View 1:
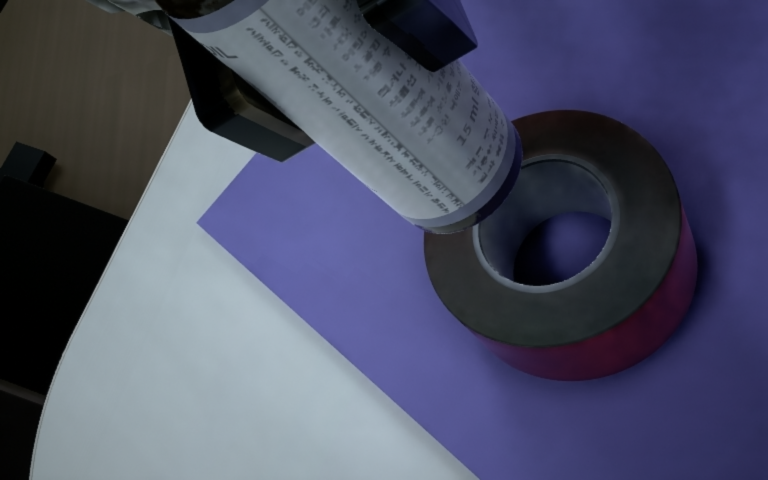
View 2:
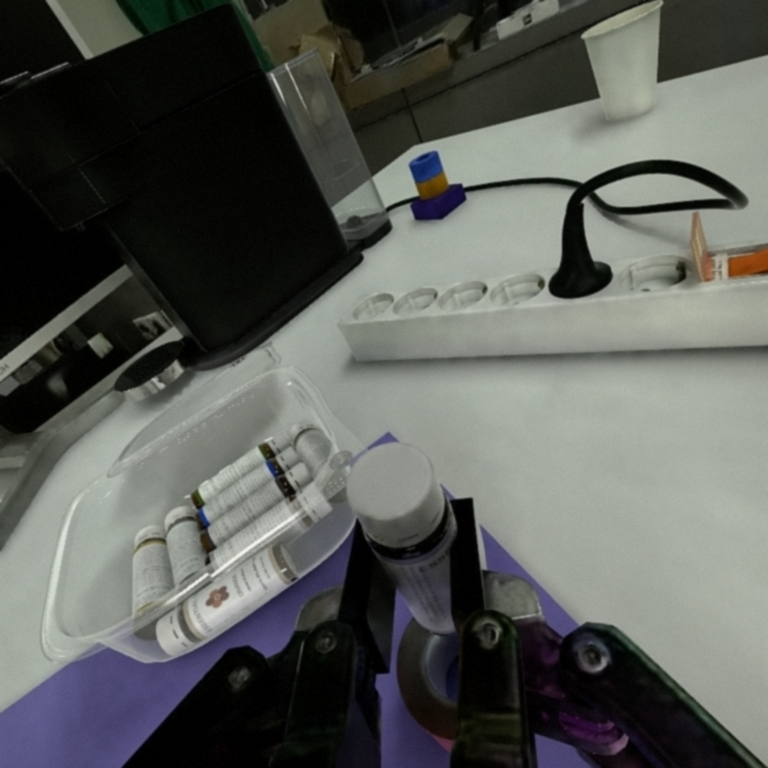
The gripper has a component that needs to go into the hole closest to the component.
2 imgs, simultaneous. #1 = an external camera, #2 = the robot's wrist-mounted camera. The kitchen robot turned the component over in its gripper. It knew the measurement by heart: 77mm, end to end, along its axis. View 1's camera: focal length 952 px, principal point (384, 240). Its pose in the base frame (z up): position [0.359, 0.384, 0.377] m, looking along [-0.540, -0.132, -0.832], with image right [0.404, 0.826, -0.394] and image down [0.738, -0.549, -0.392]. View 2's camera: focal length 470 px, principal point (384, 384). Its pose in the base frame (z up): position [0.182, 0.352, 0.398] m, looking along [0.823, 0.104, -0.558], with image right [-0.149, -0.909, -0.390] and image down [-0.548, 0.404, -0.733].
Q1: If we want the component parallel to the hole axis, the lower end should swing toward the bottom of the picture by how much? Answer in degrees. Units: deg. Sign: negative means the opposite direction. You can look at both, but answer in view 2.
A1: 7
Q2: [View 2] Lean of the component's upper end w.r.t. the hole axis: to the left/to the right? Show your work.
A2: Lower end at (445, 600)
50 mm back along its center line: (413, 531)
If it were straight, that would be at (389, 516)
The difference has a component of 23.3 px to the right
At about 3.47 px/mm, that's 23.3 / 3.47 = 6.7 mm
Its upper end leans asin(6.7 / 50) = 8° that way, so its lower end points to the left
Final answer: right
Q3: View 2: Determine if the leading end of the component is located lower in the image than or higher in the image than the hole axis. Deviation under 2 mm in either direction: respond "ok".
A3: higher
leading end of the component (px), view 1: (461, 174)
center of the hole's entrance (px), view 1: (542, 221)
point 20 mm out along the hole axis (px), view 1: (514, 175)
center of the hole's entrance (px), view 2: (459, 659)
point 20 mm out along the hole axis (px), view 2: (442, 636)
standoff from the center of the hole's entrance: 35.0 mm
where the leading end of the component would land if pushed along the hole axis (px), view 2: (474, 643)
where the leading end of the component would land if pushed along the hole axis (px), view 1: (519, 254)
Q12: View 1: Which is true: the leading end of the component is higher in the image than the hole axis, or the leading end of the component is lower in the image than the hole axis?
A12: lower
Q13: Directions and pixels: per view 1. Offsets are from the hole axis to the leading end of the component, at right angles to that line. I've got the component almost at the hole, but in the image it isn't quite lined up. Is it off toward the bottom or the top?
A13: bottom
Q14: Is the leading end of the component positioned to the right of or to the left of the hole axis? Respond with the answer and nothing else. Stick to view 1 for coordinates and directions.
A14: left
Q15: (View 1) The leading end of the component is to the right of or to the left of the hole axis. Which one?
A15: left
